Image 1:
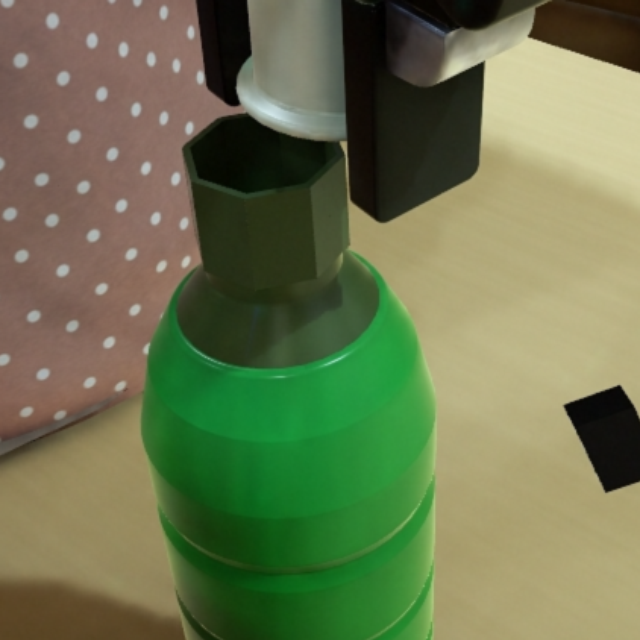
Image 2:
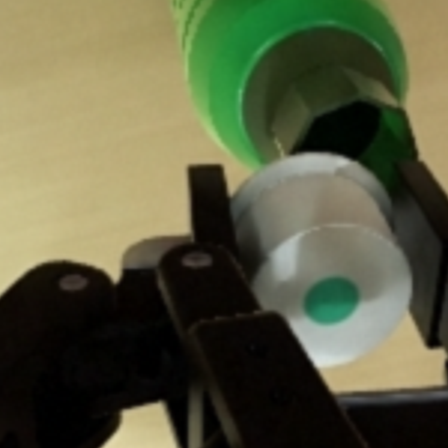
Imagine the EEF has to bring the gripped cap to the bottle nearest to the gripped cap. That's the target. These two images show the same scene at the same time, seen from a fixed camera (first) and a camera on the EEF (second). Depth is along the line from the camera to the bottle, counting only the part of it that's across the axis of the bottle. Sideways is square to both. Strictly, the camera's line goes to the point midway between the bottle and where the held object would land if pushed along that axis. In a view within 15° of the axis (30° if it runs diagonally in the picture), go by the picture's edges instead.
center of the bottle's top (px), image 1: (263, 150)
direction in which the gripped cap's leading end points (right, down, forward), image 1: [0.04, 0.75, 0.66]
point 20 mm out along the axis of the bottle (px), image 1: (253, 47)
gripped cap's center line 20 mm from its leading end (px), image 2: (328, 290)
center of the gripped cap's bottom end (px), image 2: (305, 235)
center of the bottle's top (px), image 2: (354, 159)
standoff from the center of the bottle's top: 14.7 mm
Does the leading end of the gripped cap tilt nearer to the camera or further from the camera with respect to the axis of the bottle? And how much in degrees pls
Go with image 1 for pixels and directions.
nearer, 1°
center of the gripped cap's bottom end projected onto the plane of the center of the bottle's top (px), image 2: (292, 201)
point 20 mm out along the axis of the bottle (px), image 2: (380, 201)
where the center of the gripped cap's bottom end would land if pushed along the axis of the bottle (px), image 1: (350, 161)
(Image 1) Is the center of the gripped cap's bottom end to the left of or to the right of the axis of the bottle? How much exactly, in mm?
right, 14.9 mm
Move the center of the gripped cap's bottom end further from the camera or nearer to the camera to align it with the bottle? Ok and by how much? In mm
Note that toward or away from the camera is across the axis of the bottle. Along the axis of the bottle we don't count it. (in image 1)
further, 5.6 mm
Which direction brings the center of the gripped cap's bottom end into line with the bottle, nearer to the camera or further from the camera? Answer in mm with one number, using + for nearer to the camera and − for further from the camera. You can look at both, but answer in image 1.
-5.6
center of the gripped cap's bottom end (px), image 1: (346, 85)
